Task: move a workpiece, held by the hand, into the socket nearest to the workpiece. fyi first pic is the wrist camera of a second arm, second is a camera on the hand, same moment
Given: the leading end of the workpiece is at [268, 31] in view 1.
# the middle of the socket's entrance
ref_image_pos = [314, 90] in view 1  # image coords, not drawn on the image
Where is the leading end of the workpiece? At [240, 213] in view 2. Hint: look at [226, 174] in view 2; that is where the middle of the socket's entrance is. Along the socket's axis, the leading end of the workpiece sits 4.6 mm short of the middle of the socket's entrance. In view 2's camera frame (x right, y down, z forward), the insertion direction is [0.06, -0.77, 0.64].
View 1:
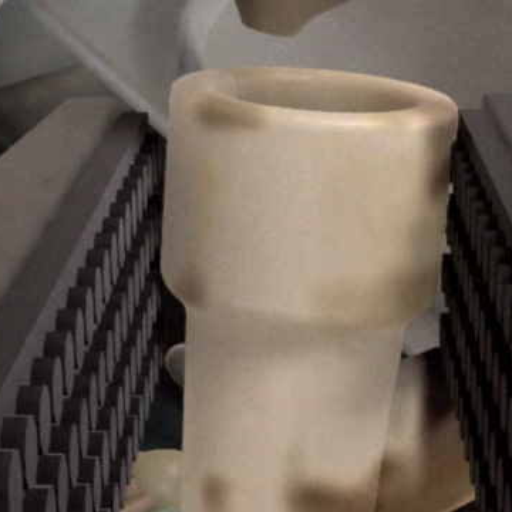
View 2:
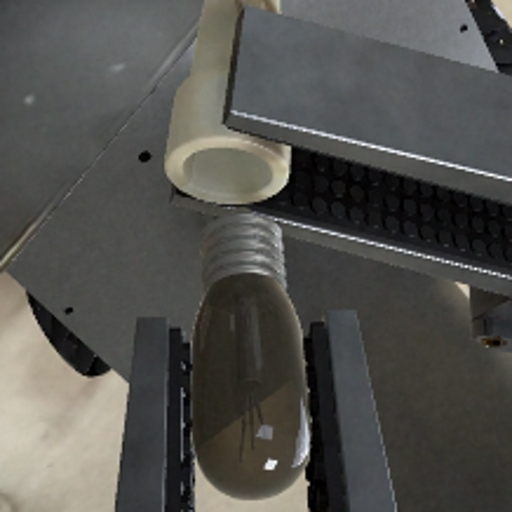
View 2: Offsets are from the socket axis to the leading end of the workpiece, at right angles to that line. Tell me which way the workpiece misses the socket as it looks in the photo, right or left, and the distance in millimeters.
Right, 3 millimeters
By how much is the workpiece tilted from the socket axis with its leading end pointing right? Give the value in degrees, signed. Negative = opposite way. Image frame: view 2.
-6
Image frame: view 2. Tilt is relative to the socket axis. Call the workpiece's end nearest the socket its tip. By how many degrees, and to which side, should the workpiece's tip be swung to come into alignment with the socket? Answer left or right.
6 degrees, right
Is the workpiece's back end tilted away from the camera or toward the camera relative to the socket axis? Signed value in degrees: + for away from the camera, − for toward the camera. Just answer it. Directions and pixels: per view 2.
-8
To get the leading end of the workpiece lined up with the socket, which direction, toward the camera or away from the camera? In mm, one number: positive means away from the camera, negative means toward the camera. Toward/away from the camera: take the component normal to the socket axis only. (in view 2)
-5
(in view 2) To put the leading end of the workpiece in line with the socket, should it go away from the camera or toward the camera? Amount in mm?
toward, 5 mm
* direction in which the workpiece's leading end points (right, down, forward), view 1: [-0.22, 0.89, 0.41]
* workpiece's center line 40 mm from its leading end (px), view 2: [253, 451]
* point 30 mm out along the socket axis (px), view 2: [209, 347]
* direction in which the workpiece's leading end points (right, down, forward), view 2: [-0.06, -0.68, 0.73]
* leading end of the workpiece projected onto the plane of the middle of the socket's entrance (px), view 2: [242, 189]
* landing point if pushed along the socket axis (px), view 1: [263, 96]
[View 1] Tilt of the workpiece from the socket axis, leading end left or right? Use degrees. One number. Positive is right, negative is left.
-9
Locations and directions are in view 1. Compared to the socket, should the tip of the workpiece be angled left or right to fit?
Right.
